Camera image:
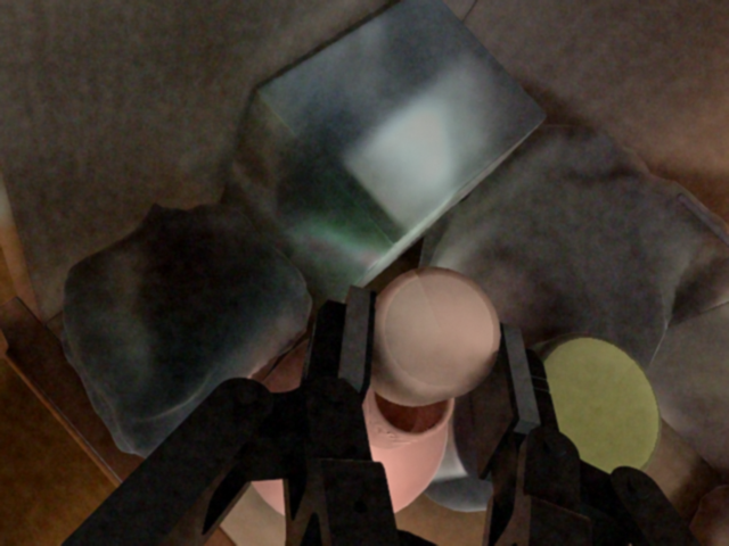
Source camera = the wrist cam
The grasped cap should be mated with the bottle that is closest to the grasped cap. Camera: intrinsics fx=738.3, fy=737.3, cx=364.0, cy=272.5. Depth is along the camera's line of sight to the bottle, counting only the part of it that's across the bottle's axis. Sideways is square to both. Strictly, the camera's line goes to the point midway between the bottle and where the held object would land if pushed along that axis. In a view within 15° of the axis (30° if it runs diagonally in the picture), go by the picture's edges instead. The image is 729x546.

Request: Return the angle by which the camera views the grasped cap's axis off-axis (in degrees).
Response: 17
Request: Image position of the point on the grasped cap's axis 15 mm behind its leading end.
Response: [426, 337]
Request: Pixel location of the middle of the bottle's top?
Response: [412, 392]
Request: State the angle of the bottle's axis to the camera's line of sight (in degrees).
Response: 25
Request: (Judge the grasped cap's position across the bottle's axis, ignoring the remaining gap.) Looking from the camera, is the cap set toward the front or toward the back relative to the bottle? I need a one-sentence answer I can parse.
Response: It is set toward the front.
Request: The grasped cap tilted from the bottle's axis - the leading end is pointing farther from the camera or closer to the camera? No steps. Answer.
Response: Farther
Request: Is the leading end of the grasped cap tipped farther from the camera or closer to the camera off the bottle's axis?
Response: Farther
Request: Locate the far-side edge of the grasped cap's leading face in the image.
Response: [460, 318]
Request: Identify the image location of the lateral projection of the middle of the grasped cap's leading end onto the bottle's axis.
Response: [451, 371]
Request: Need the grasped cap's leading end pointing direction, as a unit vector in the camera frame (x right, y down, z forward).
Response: [-0.18, 0.24, 0.95]
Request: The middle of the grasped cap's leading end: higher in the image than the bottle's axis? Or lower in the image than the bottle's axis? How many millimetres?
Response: 12 mm higher
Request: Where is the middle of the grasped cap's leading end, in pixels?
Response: [412, 346]
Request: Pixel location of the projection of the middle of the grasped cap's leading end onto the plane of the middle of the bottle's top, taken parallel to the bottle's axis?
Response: [377, 369]
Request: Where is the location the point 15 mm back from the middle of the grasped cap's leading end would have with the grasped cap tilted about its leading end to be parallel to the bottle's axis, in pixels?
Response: [433, 332]
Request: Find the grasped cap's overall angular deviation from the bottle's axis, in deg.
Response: 10
